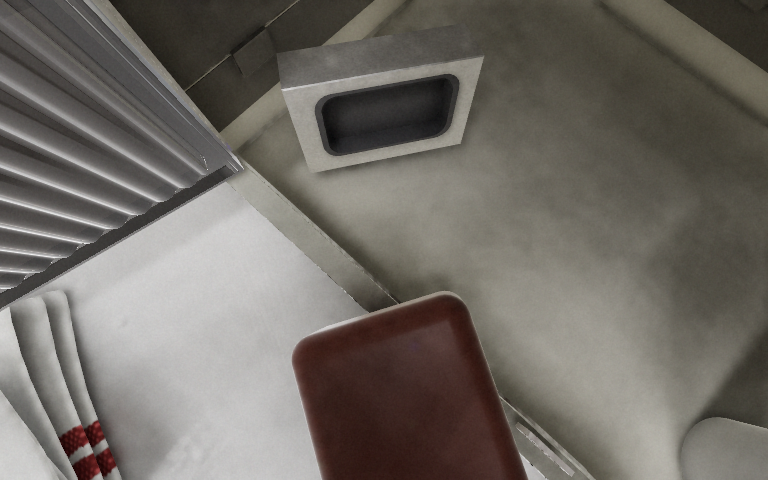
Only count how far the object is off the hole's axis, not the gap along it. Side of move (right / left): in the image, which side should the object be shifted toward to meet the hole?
Right
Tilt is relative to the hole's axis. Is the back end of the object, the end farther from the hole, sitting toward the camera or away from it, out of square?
Away from it
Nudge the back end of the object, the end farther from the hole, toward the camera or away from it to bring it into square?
Toward the camera
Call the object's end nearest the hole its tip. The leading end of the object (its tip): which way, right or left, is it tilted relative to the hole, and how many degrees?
Left, 2°
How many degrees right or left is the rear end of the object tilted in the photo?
2° right.
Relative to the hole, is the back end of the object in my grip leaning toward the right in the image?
Yes
